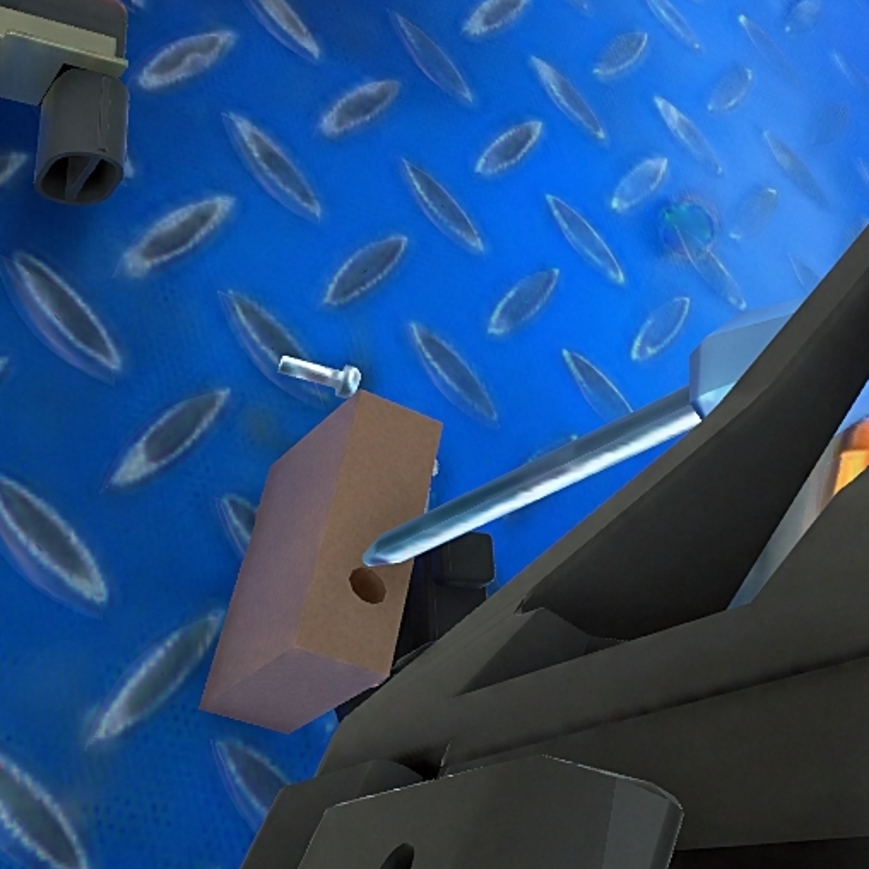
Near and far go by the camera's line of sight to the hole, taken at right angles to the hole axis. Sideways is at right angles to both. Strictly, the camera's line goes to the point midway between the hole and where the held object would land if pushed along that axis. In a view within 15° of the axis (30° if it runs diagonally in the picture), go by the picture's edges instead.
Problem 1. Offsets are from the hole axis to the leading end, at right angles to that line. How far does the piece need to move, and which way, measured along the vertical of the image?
3.7 mm toward the bottom

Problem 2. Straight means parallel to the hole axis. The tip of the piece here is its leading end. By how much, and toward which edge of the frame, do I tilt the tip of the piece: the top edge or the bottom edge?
6° toward the bottom edge

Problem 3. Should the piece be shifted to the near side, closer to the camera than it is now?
No

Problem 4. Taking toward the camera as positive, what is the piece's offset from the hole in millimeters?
1.3 mm

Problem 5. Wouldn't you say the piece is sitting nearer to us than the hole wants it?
Yes
